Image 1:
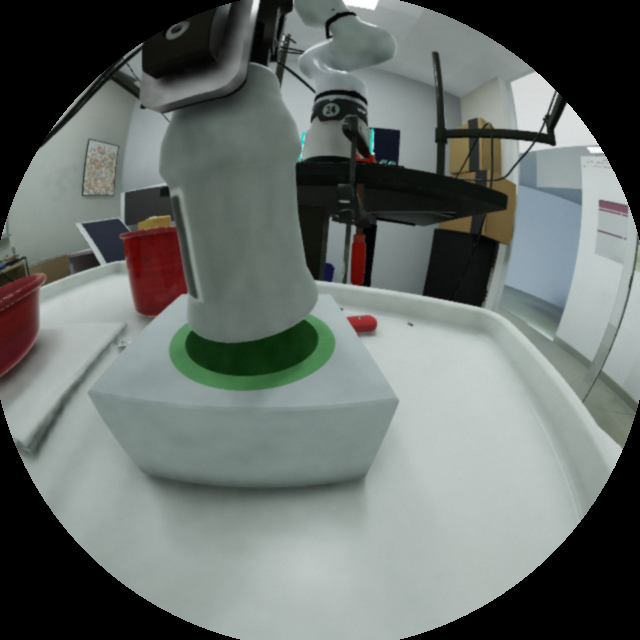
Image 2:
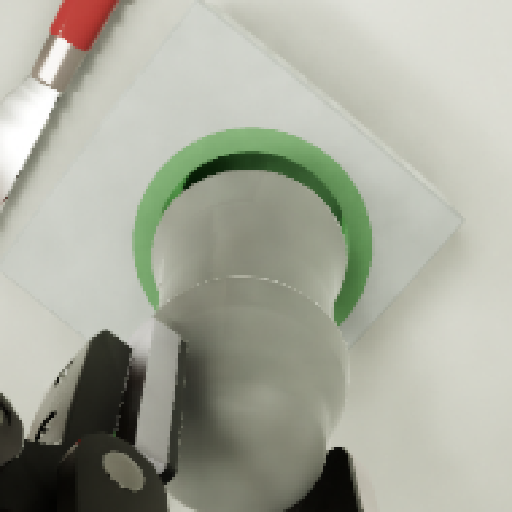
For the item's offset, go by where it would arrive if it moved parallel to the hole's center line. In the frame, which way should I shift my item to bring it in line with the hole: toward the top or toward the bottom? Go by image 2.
bottom
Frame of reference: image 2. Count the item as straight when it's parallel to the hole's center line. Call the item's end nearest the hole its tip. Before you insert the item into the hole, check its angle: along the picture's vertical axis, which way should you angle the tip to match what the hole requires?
Down
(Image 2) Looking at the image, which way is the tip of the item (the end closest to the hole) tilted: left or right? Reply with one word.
left
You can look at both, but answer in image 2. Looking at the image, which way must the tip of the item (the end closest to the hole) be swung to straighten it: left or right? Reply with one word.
right
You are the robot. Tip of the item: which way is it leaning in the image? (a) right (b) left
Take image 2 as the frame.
b
